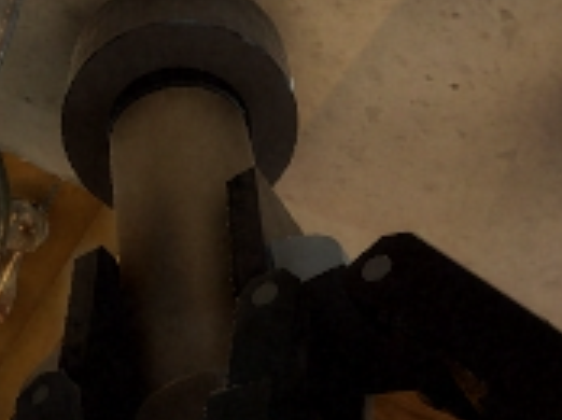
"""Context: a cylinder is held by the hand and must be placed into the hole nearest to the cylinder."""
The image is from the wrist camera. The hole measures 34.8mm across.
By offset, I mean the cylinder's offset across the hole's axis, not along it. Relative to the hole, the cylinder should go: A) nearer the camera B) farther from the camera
B
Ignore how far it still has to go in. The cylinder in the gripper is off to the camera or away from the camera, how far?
To the camera, 1.6 mm.
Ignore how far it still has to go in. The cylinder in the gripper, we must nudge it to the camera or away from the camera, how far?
Away from the camera, 1.6 mm.
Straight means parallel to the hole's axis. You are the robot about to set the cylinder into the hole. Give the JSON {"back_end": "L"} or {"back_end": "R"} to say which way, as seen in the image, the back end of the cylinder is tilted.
{"back_end": "R"}
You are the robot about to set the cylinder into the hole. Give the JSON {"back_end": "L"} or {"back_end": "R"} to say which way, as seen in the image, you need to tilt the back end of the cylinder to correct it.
{"back_end": "L"}
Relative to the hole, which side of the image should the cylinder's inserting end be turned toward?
Right
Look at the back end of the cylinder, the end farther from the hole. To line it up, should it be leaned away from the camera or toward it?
Toward it
